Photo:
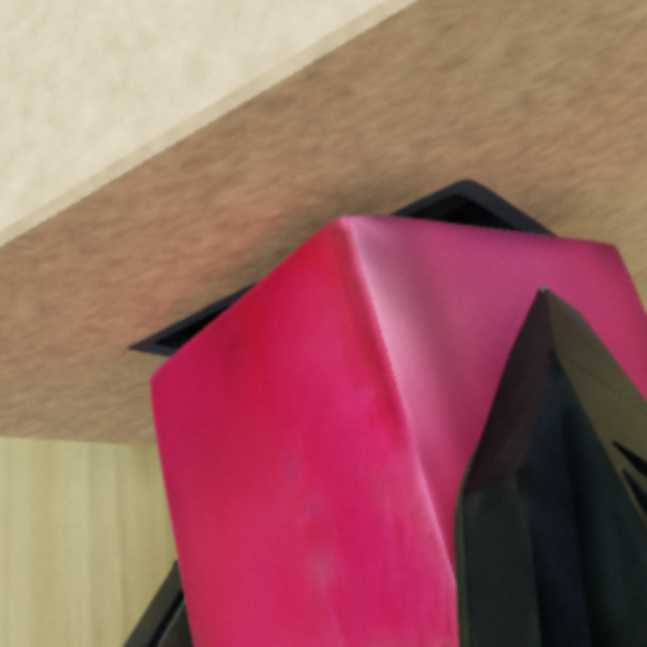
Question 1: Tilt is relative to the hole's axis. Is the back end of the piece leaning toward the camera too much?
Yes
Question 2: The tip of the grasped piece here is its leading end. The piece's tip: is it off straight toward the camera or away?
Away, by 3°.
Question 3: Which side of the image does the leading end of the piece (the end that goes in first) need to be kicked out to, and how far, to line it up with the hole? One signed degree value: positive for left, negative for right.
2°
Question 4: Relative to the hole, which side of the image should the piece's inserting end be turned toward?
Left
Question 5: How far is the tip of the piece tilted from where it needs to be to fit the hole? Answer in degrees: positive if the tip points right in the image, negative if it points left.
+2°
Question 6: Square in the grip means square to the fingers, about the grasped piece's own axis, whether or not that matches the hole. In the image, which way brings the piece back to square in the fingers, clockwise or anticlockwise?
clockwise
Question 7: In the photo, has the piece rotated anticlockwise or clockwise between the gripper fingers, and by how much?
It has rotated 7° anticlockwise between the fingers.
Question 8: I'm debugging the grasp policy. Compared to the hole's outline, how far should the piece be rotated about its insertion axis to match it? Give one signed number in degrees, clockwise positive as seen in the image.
22°
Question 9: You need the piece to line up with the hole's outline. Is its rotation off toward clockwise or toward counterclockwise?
It's off toward counterclockwise.
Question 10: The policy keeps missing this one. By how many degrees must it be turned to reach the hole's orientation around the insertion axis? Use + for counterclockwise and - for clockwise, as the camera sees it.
-22°
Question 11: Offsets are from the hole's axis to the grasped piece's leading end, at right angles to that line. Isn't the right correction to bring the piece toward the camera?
No
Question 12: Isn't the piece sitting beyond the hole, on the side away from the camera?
No
